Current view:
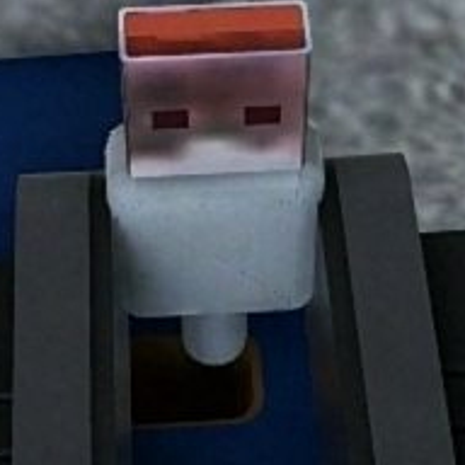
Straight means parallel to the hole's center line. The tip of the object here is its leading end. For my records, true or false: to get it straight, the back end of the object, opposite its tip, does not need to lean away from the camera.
True
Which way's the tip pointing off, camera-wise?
Toward the camera.
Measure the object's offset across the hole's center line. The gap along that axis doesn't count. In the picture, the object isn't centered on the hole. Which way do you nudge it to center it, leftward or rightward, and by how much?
Leftward, 4.8 mm
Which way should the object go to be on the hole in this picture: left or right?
left
